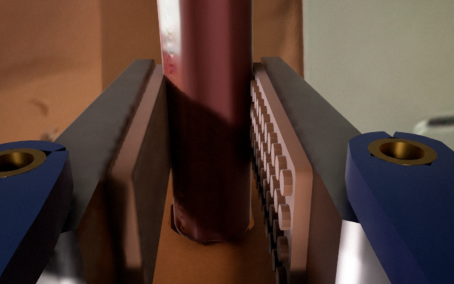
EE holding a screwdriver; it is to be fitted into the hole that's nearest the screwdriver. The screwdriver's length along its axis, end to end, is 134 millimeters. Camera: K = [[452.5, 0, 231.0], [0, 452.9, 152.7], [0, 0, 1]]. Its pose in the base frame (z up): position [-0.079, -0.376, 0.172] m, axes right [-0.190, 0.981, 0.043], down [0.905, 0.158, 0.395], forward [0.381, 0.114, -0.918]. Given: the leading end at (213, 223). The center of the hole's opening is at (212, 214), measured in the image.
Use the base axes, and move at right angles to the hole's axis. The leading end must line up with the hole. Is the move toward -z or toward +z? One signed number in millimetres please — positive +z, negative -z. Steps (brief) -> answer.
Move to the right ≈ -0.5 mm, along [-0.14, 0.99, 0.03]
Move further from the camera ≈ 5.3 mm, along [0.00, 0.03, -1.00]
z: -0.5 × 0.03 + 5.3 × -1.0 = -5.3 mm
So: -5.3

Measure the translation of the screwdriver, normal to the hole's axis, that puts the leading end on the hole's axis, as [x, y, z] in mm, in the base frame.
[0.1, -0.4, -5.4]

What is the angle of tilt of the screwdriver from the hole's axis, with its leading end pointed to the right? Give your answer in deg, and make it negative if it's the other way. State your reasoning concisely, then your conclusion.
Leading end at (213, 223)
50 mm back along its center line: (206, 6)
If it were straight, that would be at (222, 6)
The difference has a component of 16.1 px to the left
At about 5.08 px/mm, that's 16.1 / 5.08 = 3.2 mm
Its rear end leans asin(3.2 / 50) = 4° that way, so its leading end points to the right
So: 4

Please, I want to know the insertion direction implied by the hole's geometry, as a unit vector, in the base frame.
[0.99, 0.14, 0.00]

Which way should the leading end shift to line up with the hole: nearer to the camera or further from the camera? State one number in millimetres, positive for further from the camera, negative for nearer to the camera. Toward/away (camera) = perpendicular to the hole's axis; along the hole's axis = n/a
5.3

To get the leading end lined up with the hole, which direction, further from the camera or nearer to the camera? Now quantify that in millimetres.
Further, 5.3 mm

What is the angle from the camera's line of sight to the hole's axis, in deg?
59°

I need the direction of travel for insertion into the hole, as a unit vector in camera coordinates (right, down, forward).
[-0.05, 0.92, 0.39]

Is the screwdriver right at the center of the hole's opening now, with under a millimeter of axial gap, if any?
Yes

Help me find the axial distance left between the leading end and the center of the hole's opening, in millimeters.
0.7 mm

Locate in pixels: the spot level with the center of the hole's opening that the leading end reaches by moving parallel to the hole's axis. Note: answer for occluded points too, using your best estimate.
(213, 226)
